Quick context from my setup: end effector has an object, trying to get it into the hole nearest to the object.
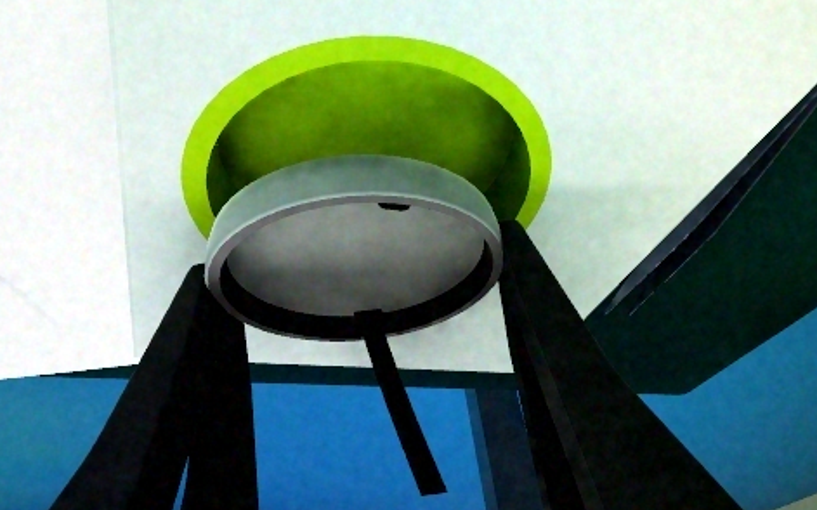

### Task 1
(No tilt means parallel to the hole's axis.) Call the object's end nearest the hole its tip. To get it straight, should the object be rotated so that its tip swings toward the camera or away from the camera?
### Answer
Away from the camera

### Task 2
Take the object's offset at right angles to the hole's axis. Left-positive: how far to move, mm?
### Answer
-3.5 mm

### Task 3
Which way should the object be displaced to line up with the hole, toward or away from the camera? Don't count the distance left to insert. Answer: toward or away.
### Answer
toward

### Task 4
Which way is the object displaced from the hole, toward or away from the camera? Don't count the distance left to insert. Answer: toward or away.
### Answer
away

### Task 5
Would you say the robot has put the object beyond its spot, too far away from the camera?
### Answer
Yes
